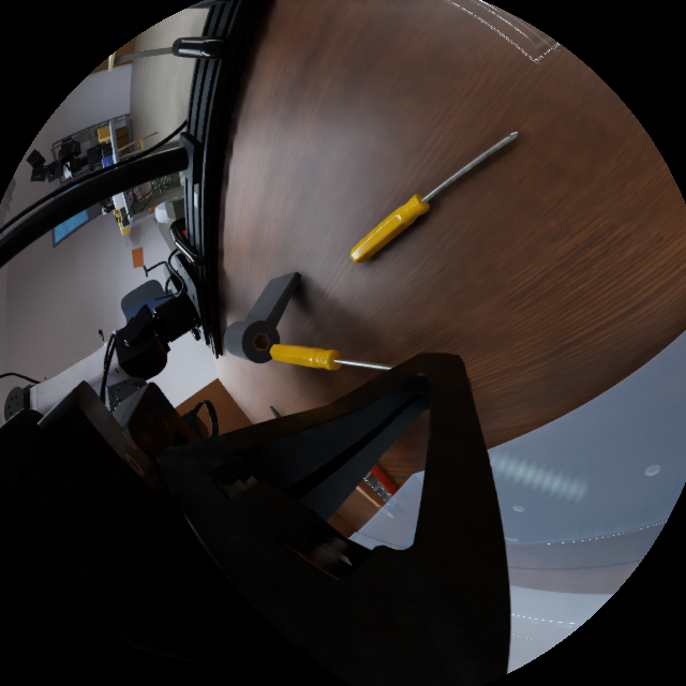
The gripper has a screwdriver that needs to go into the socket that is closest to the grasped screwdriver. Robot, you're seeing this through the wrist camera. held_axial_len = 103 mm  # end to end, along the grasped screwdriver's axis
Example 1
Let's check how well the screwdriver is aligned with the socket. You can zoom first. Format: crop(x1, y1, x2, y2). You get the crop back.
crop(230, 290, 340, 400)
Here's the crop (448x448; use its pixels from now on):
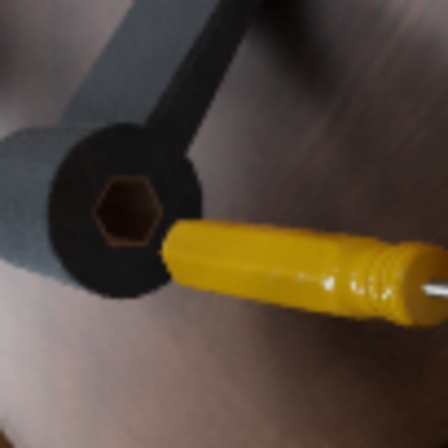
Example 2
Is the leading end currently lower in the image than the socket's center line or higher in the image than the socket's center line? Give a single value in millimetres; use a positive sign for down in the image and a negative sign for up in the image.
+4.3
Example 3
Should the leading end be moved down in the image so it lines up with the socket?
No
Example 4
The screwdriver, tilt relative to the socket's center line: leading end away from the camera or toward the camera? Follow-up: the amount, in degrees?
1° toward
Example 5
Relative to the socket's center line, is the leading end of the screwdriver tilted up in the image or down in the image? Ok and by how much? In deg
1° down
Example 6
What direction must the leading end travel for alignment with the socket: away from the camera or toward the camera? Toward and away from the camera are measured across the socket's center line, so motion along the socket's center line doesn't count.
Away
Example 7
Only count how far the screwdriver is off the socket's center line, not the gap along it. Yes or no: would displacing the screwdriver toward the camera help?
No
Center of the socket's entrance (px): (128,211)
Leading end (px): (185,250)
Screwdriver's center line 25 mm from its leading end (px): (282,265)
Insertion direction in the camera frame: [-0.67, -0.06, 0.74]
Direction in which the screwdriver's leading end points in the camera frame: [-0.69, -0.04, 0.73]
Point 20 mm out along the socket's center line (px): (183,220)
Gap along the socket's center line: 26.5 mm
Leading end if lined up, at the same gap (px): (203,223)
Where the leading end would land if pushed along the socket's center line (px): (112,235)
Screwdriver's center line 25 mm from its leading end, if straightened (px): (279,269)
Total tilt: 1°
